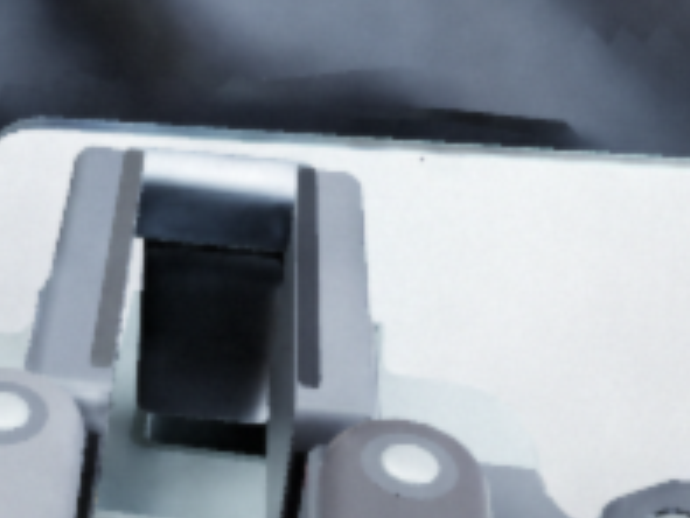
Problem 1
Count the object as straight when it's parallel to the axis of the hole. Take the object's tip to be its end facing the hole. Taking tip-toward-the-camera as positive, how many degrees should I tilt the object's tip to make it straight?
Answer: -2 degrees
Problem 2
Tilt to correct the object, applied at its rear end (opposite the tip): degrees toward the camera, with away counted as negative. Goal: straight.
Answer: 2°
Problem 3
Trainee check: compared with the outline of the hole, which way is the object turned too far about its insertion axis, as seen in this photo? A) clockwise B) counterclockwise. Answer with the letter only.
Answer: B
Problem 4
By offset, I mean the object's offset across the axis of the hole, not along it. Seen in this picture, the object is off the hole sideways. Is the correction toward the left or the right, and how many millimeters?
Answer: Toward the right, 2.1 mm
